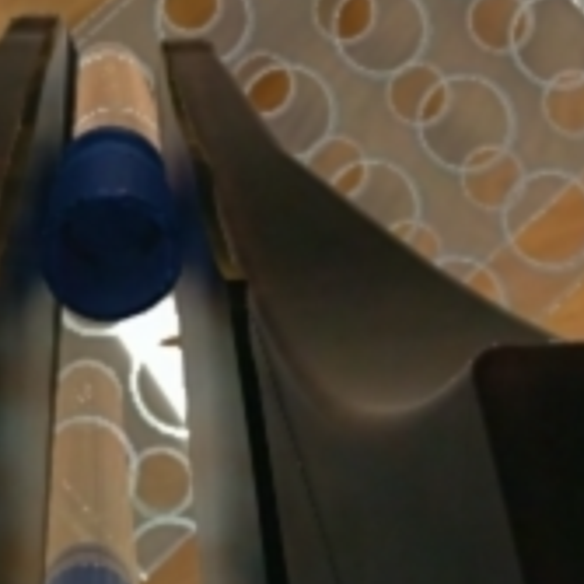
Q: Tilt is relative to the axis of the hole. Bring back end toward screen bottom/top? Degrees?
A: Toward screen top, 16°
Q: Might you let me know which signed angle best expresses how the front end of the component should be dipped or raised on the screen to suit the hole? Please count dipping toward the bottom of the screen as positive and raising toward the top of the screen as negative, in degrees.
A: +16°
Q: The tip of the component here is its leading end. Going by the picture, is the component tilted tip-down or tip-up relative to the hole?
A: tip-up
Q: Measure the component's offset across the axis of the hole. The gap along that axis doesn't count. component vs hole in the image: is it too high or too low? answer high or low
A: high
